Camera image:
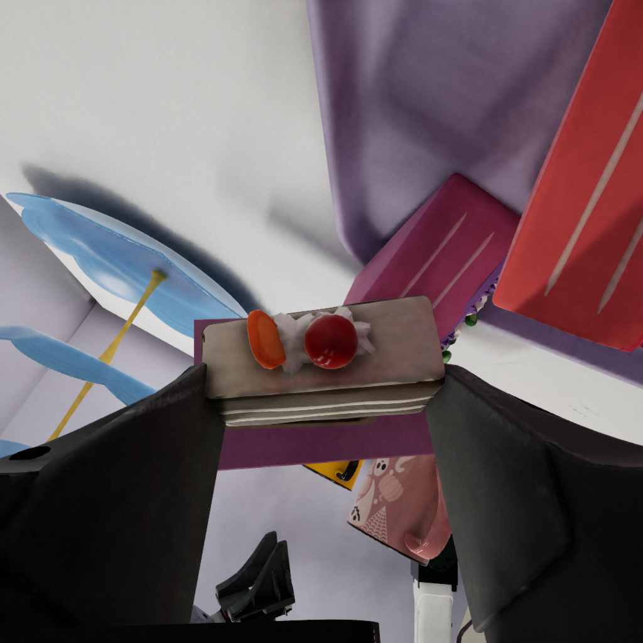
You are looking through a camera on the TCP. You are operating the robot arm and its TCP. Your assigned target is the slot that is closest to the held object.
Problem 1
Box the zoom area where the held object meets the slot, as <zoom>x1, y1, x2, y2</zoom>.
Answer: <zoom>170, 240, 520, 590</zoom>
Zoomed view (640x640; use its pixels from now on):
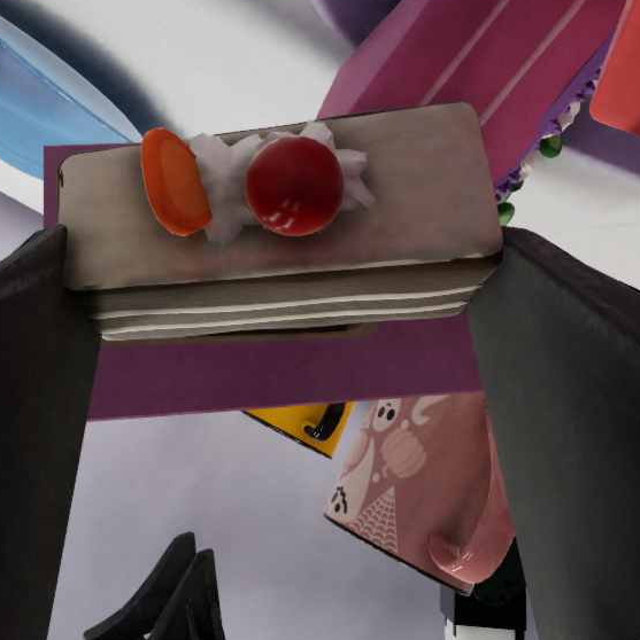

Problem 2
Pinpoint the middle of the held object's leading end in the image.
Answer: (275,262)

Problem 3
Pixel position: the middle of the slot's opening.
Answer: (235,282)

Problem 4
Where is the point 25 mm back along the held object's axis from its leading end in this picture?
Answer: (275,218)

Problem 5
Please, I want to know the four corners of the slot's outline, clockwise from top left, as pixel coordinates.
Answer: (104,233), (354,222), (364,329), (106,346)

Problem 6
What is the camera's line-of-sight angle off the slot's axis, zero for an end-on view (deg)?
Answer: 8.0

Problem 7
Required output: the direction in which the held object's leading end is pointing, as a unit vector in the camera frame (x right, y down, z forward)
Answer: [-0.01, 0.40, 0.92]

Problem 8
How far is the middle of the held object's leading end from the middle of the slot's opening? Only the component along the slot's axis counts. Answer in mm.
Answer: Can't tell exactly from nearly end-on: about 56 to 80 mm. A side view would help.

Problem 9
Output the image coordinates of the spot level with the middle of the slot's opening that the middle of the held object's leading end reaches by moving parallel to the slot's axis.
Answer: (242,299)

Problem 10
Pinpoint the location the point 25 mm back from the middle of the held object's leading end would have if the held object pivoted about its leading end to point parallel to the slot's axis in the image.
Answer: (294,240)

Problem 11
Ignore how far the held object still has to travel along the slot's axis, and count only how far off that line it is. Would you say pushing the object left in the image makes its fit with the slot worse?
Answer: No

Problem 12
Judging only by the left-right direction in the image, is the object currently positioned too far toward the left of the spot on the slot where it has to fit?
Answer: No

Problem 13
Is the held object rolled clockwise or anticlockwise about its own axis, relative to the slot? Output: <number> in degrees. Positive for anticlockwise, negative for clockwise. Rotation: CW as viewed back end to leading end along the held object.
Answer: 1.1

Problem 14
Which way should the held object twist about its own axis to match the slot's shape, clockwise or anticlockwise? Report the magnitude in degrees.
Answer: 1.1° clockwise

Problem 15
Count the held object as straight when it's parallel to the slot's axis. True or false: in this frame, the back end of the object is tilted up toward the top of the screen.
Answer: True

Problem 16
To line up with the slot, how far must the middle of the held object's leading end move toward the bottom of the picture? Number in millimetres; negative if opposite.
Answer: -4.4

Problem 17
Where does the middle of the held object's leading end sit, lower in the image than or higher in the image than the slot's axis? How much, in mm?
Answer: 4.4 mm lower

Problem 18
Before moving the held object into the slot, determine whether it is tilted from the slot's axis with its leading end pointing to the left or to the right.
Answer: right

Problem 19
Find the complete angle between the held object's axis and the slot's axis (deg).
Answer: 10.4
